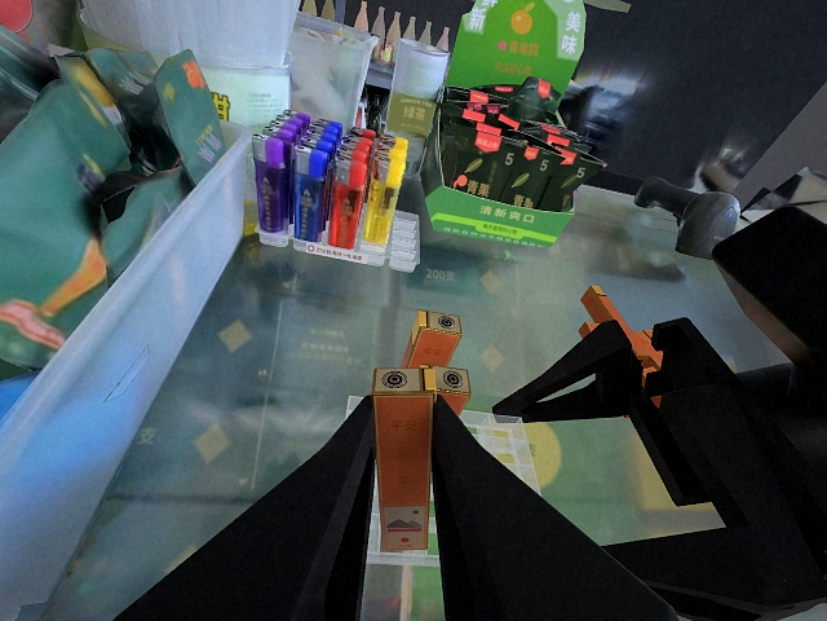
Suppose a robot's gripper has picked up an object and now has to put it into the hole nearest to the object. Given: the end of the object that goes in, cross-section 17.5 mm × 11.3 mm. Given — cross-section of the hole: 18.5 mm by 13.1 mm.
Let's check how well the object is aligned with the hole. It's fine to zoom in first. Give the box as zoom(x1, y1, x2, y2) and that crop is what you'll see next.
zoom(350, 420, 550, 620)
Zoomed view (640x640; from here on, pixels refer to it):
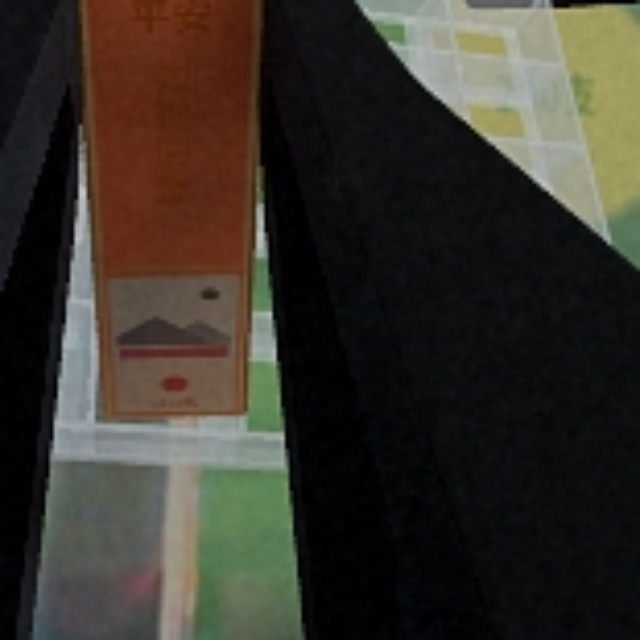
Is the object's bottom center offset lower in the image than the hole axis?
Yes
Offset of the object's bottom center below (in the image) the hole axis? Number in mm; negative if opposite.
2.1
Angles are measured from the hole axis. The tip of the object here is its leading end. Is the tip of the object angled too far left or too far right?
Too far right
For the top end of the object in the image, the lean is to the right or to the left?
left
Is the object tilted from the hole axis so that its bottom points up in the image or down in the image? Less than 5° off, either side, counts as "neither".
Down
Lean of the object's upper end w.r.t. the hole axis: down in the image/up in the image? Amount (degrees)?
12° up
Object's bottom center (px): [174, 371]
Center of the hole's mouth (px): [168, 366]
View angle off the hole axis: 20°
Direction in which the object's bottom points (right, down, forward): [-0.01, 0.86, 0.51]
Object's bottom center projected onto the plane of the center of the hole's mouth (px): [165, 384]
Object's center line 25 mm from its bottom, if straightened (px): [224, 299]
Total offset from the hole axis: 2.1 mm
